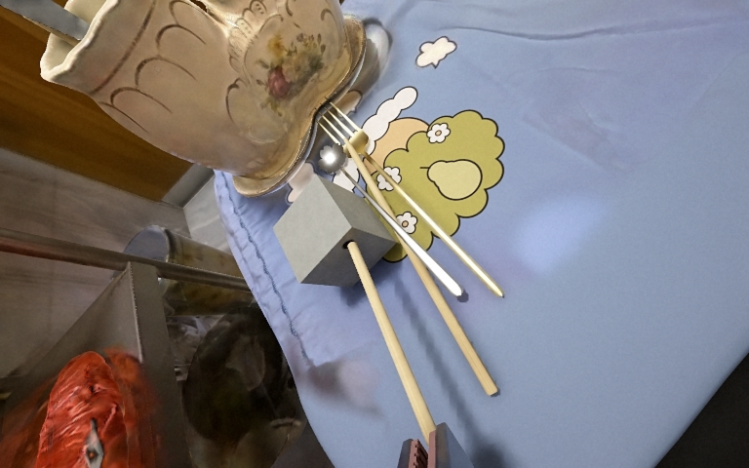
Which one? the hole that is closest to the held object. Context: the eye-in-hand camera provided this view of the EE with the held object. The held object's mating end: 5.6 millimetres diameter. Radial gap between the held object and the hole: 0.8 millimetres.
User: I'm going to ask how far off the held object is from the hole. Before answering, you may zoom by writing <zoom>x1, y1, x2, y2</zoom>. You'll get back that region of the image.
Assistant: <zoom>310, 190, 410, 290</zoom>
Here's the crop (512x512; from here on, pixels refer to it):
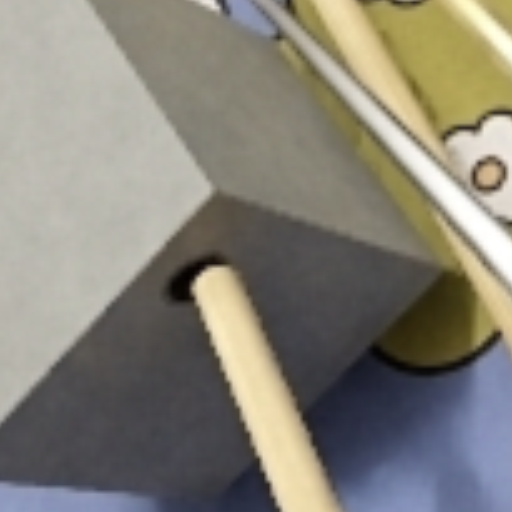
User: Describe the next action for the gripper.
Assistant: Tilt the held object's tail end 9° right, pivoting on its leading end. Move the held object 1.8 mm left and 3.5 mm farther from the camera. Then push it straight in.
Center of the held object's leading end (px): x=212, y=276
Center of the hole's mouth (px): x=195, y=279
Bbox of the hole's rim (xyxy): [168, 258, 223, 301]
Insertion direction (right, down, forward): [-0.50, -0.70, 0.51]
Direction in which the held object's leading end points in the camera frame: [-0.37, -0.76, 0.53]
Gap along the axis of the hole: 3.0 mm
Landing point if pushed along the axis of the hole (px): x=200, y=257
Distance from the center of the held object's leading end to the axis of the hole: 4.0 mm
